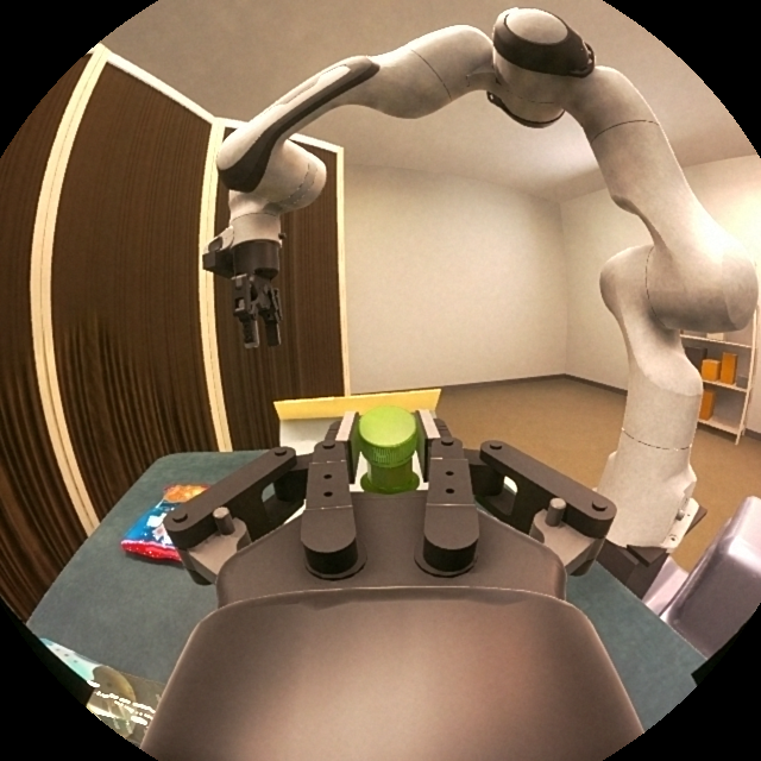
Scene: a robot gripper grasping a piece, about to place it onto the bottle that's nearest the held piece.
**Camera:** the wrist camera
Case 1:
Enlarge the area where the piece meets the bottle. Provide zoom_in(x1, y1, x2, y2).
zoom_in(330, 380, 450, 500)
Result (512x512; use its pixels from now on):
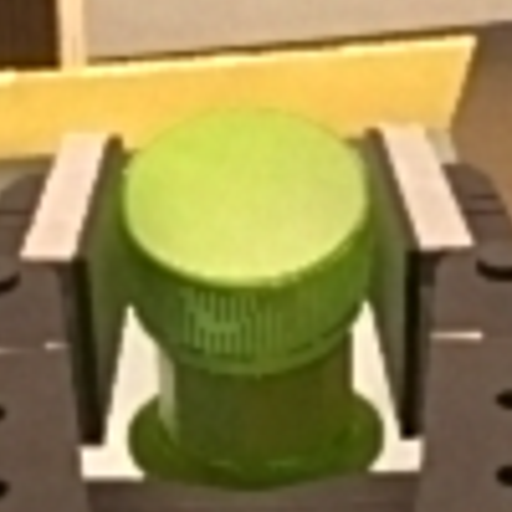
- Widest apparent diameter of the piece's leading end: 245 px
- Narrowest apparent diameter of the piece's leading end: 187 px
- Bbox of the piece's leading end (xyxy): [126, 187, 370, 375]
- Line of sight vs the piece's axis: 39.6 degrees
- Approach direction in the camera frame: [0.03, 0.98, 0.21]
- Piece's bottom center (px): x=247, y=276
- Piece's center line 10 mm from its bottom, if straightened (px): x=245, y=200
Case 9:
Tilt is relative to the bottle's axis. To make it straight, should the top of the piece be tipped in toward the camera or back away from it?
It should be tipped 26.3 degrees back away from the camera.
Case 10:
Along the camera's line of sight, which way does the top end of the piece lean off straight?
Toward the camera
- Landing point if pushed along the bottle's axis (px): x=249, y=333
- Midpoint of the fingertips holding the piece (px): x=246, y=226
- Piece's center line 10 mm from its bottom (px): x=245, y=222
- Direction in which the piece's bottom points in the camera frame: [0.04, 0.78, 0.62]
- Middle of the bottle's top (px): x=253, y=334
